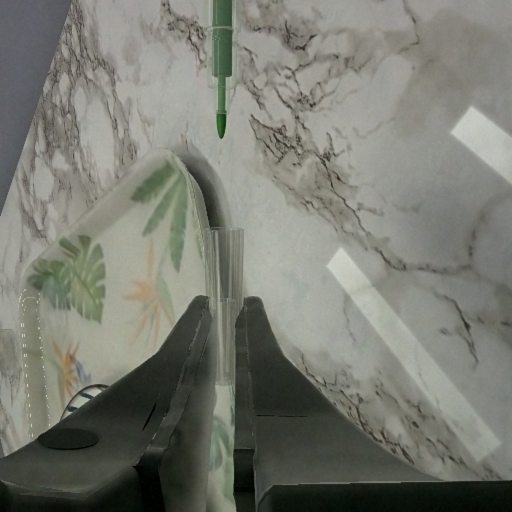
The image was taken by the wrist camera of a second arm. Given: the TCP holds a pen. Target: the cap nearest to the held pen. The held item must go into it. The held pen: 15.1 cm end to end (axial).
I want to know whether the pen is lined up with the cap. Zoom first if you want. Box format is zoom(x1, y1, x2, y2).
zoom(70, 40, 320, 290)
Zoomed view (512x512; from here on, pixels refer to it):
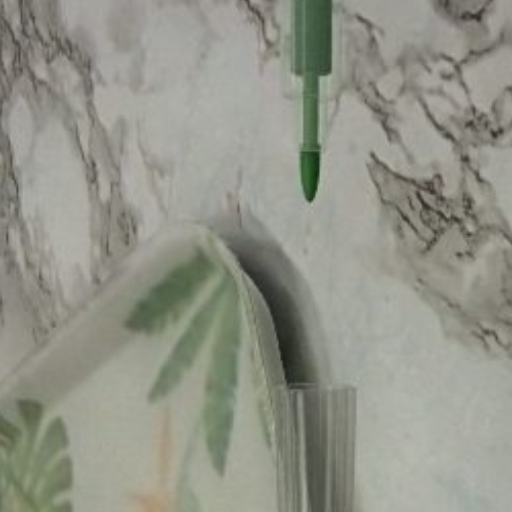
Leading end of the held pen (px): (309, 203)
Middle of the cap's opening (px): (315, 387)
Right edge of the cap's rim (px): (348, 387)
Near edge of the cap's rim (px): (315, 390)
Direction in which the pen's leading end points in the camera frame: [-0.02, 0.99, 0.13]
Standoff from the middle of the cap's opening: 23.2 mm
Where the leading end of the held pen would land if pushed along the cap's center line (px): (309, 385)
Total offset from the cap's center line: 3.1 mm
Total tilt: 1°
